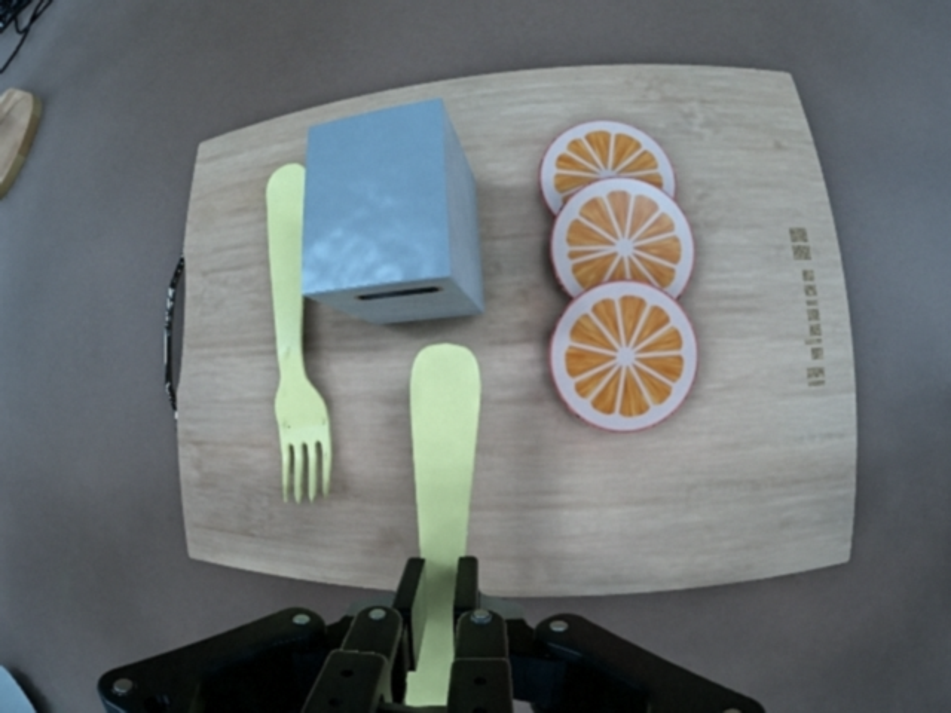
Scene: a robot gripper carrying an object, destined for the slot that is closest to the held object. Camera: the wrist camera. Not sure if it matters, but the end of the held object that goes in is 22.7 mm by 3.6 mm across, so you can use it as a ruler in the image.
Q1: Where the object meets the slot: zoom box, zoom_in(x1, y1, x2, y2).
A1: zoom_in(280, 190, 700, 610)
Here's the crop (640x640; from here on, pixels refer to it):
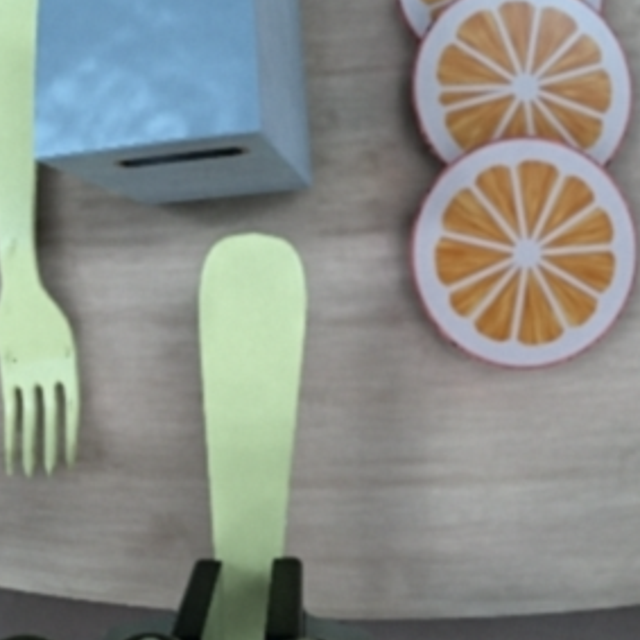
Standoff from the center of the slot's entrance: 15.5 mm

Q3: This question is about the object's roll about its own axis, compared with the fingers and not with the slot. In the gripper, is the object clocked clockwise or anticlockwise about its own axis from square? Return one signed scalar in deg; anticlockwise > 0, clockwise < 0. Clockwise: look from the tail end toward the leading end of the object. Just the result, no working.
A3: 0
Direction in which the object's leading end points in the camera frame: [-0.01, -1.00, 0.09]
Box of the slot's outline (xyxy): [115, 146, 246, 167]

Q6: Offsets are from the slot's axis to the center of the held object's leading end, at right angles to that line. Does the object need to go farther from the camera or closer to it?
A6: Closer to the camera, by 6.8 mm.

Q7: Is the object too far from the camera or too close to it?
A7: Too far from the camera, by 6.8 mm.
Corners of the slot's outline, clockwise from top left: [115, 161], [237, 146], [246, 154], [128, 167]

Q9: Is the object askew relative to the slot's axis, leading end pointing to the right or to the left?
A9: Right

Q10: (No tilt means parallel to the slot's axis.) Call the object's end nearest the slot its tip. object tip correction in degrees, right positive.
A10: -3
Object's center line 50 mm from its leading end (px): [254, 468]
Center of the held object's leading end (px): [252, 232]

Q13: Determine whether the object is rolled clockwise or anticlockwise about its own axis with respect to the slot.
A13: Clockwise
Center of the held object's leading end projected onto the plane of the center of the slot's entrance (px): [248, 161]
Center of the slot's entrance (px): [180, 157]
